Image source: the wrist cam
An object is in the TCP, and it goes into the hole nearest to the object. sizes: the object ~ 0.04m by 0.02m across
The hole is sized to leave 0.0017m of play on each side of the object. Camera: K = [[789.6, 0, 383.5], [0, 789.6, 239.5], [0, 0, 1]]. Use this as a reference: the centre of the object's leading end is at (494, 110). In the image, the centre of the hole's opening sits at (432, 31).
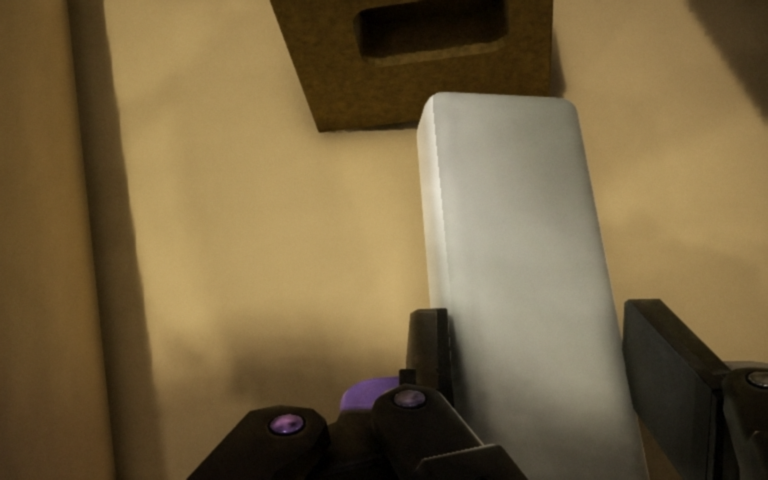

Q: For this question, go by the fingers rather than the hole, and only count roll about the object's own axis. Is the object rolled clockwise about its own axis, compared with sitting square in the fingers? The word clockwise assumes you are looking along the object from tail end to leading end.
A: yes
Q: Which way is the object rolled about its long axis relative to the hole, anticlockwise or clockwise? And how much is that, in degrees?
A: 17° clockwise
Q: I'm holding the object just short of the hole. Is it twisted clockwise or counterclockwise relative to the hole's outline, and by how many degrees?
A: Clockwise, 17 degrees.
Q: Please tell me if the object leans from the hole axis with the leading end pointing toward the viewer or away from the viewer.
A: toward
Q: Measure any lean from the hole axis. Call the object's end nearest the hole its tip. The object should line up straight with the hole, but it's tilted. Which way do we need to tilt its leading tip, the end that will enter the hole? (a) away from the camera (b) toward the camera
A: a
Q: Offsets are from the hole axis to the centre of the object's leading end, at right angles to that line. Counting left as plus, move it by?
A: 14 mm
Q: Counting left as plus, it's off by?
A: -14 mm
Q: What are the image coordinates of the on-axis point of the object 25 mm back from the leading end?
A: (505, 193)
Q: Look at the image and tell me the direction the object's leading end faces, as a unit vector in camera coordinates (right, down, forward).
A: [-0.05, -0.89, 0.45]
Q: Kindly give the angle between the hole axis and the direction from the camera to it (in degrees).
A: 45
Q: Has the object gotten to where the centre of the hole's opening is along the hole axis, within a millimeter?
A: no
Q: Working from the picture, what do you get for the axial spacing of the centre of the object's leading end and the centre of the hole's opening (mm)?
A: 32
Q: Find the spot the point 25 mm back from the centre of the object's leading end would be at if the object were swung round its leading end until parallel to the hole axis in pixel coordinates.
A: (504, 190)
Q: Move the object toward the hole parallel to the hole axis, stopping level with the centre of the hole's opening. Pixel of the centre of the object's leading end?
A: (482, 21)
